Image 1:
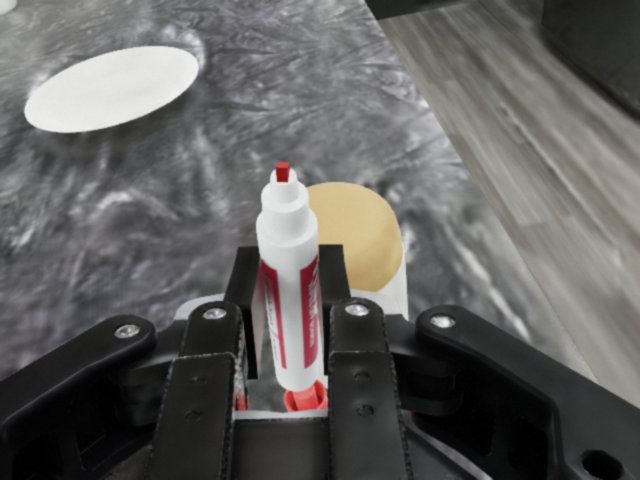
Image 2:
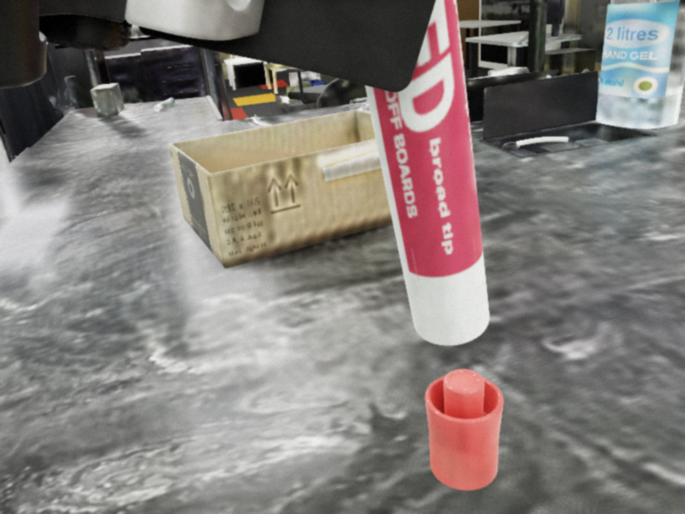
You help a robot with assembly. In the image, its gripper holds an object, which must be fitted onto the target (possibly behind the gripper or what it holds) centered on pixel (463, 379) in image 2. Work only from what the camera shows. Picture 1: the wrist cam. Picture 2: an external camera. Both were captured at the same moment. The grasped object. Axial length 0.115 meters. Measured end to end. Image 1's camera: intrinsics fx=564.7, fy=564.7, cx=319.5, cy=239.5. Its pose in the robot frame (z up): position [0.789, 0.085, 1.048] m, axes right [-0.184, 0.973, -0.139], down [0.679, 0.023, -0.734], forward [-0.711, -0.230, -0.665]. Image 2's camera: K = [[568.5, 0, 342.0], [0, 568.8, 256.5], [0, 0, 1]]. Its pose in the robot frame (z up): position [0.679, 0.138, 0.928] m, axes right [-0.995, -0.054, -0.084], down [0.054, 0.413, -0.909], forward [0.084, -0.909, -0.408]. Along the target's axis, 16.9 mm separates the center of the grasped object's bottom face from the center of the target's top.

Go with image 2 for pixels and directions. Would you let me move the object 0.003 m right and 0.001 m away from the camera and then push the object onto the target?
Not yet. Tilt the object's top 6.1° right and 10.4° away from the camera, pivoting on its bottom. Then make that move, and guide it straight on.
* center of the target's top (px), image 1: (303, 389)
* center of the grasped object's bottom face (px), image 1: (297, 372)
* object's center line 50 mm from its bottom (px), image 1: (292, 305)
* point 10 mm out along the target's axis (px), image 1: (299, 376)
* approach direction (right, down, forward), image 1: [0.14, 0.73, 0.66]
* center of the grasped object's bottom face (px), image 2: (451, 321)
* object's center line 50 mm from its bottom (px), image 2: (419, 111)
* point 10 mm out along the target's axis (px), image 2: (463, 344)
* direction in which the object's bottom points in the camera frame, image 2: [0.22, 0.81, 0.54]
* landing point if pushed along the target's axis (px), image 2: (451, 382)
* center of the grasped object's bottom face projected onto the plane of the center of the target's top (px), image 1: (303, 395)
